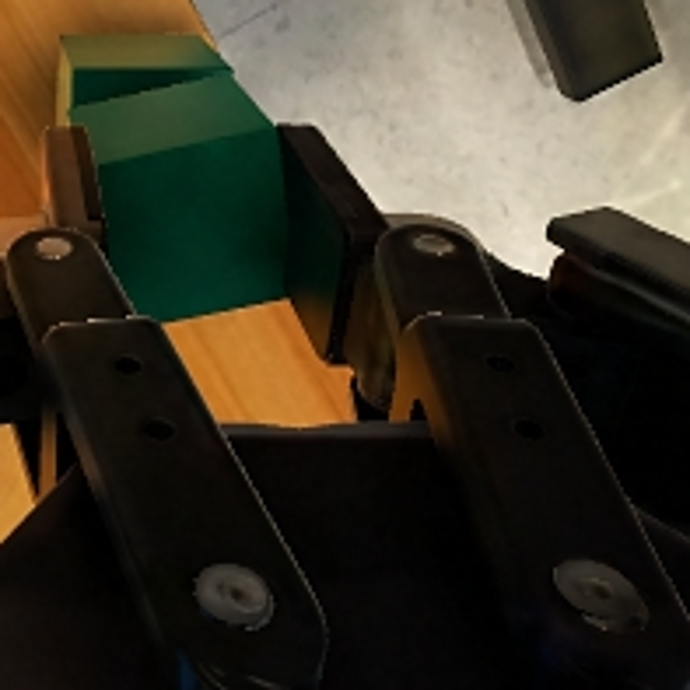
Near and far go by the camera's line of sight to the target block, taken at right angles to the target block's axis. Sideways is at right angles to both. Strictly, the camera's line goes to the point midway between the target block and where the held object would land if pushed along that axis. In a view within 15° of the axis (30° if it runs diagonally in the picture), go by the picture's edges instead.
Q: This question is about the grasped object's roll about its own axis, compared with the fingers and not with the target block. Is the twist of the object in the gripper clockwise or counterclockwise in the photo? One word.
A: counterclockwise

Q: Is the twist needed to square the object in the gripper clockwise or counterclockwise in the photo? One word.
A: clockwise

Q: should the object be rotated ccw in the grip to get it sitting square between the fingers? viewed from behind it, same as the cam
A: no

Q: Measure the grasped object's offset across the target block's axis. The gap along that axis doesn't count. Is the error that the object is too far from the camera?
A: Yes

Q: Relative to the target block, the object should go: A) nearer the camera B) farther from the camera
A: A

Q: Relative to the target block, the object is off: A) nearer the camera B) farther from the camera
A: B

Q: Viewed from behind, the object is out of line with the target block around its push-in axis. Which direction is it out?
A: Counterclockwise
